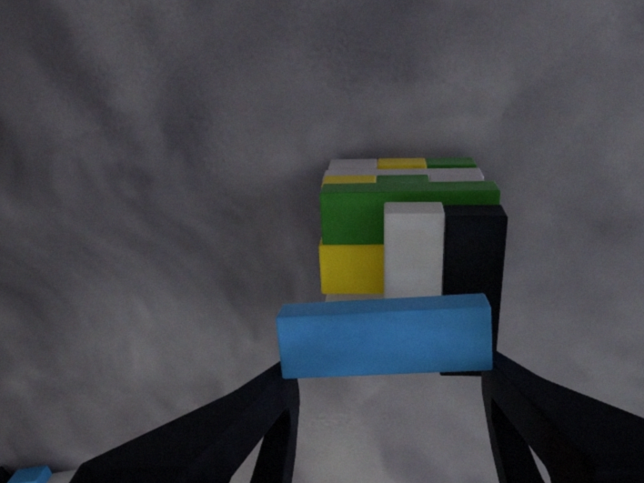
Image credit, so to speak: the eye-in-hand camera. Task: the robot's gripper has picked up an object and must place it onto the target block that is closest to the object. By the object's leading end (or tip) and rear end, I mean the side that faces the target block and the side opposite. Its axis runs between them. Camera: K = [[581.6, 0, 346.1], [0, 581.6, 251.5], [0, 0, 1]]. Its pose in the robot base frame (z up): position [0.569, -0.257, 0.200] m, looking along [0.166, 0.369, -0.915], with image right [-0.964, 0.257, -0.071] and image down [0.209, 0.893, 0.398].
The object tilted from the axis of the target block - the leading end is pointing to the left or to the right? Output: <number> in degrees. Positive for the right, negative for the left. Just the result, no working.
1

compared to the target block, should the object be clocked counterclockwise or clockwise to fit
clockwise

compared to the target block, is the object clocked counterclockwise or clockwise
counterclockwise

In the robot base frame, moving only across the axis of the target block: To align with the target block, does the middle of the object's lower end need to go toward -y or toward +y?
-y

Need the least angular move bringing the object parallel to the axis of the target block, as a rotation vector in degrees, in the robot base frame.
[-9, 2, 0]

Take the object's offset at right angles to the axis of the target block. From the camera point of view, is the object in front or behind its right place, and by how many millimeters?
Behind, 1.9 mm

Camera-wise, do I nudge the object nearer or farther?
nearer

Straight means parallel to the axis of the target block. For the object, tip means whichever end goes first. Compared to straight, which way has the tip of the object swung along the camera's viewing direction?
Away from the camera

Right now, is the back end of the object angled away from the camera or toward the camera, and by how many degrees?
Toward the camera, 9 degrees

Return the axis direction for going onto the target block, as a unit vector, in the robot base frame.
[0.00, 0.00, -1.00]

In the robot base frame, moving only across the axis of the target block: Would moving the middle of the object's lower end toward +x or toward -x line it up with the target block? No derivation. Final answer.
+x
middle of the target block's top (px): [352, 270]
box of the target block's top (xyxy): [317, 244, 386, 295]
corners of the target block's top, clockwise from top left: [317, 245], [384, 244], [386, 294], [321, 295]
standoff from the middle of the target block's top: 28.7 mm
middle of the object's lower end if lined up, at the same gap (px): [345, 318]
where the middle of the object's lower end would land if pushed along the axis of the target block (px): [385, 278]
